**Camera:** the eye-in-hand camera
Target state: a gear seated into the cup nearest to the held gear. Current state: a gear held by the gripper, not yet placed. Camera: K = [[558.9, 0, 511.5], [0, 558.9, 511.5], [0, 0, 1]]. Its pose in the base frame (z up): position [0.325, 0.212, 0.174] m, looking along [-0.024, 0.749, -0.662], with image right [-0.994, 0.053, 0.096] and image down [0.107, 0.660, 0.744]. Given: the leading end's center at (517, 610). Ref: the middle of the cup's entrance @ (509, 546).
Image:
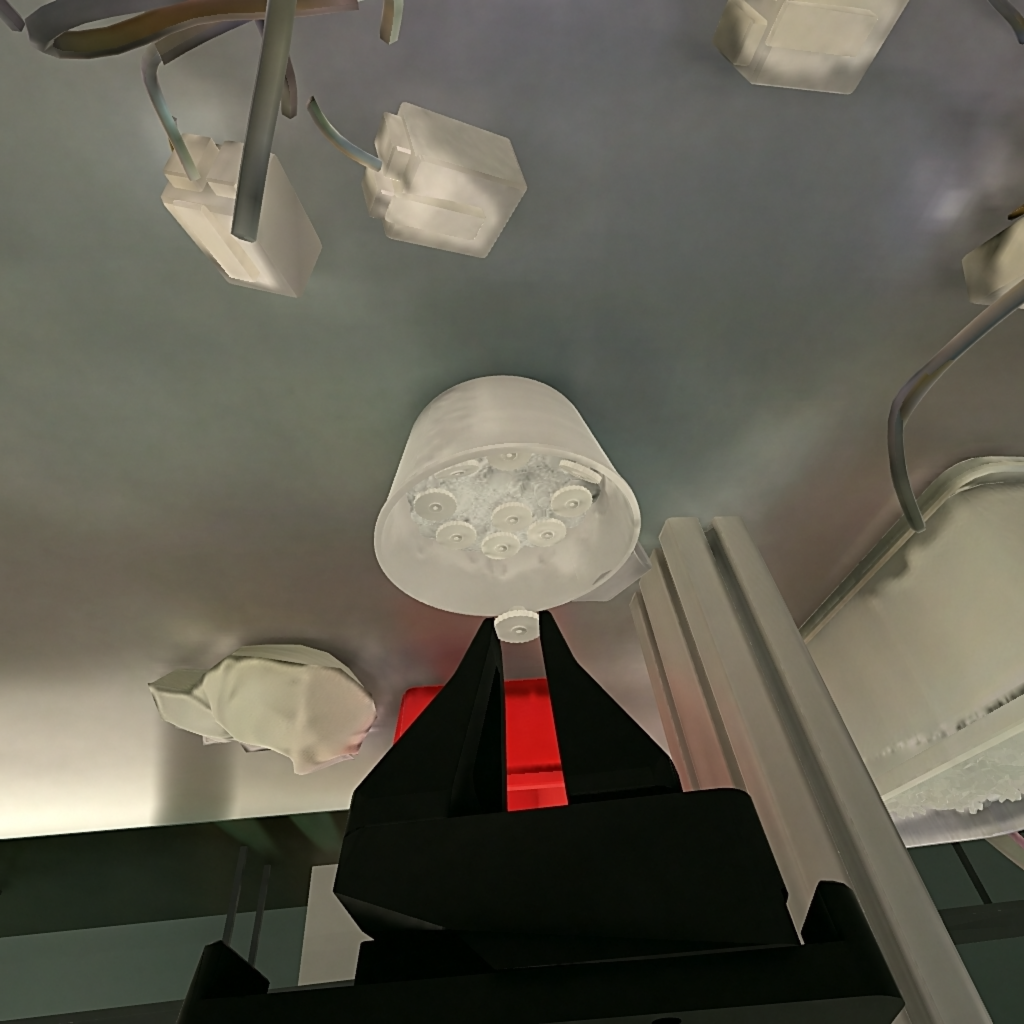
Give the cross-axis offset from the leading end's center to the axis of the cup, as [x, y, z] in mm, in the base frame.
[0.0, 3.6, 0.0]

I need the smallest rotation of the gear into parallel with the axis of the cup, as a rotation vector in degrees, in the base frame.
[-1, -2, 0]

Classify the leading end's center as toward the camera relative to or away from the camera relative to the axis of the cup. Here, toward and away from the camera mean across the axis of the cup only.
toward

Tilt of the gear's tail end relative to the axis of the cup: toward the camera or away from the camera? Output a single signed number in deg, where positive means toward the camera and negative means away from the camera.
1.3
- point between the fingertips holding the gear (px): (519, 627)
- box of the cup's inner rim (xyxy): [383, 454, 633, 613]
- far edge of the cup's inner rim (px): (517, 612)
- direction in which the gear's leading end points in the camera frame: [-0.06, -0.73, 0.68]
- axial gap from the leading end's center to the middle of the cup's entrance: 0.0283 m
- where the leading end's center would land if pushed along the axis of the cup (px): (508, 540)
